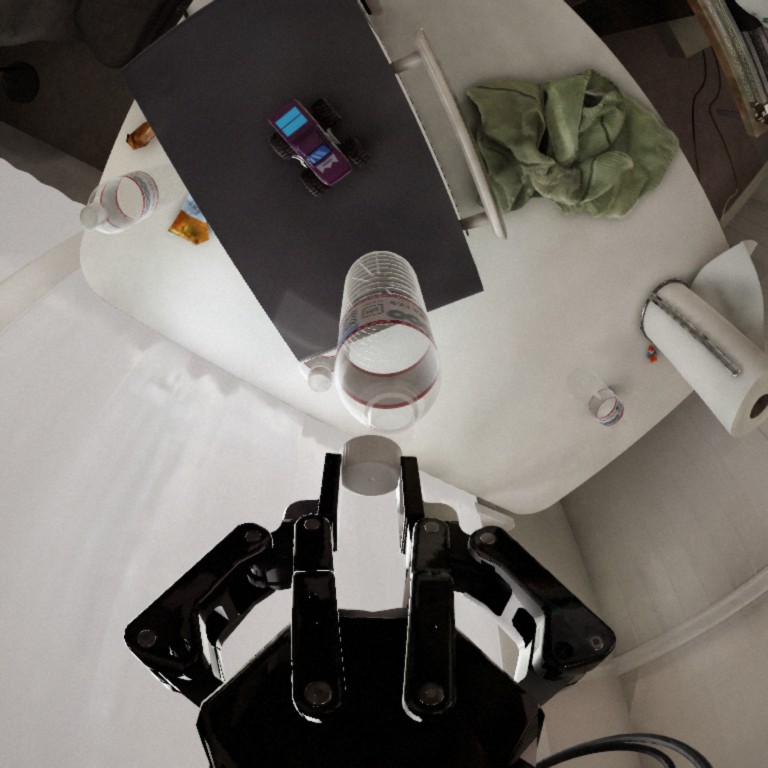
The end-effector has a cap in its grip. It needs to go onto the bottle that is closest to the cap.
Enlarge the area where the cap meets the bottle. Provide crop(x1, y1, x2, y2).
crop(290, 340, 460, 510)
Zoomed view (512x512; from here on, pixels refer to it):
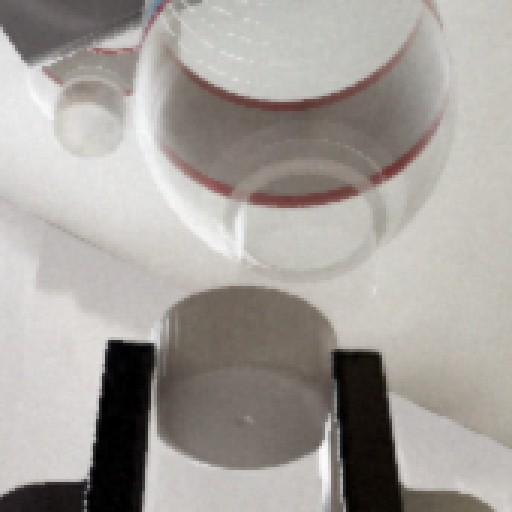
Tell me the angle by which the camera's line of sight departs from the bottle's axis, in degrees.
42
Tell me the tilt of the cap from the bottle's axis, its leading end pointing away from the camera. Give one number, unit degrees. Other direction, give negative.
-2
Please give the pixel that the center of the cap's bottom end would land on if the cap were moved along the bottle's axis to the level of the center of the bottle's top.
(240, 188)
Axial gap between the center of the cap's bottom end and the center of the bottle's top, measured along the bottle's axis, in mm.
36.7 mm
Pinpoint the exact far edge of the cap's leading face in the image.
(248, 406)
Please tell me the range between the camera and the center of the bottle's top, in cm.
20.3 cm
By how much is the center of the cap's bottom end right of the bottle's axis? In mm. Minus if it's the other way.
-10.7
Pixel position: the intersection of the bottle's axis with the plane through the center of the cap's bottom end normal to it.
(317, 388)
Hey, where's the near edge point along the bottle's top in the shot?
(303, 162)
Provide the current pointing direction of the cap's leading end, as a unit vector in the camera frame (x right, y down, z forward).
[-0.02, -0.64, 0.77]
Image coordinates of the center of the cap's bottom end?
(243, 350)
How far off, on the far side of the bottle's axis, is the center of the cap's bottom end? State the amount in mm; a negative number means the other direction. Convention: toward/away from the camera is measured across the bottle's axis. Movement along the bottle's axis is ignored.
-9.5
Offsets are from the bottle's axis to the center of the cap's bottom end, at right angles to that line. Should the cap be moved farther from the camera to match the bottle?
Yes
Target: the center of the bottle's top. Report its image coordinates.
(305, 227)
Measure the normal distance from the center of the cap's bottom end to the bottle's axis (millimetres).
14.3
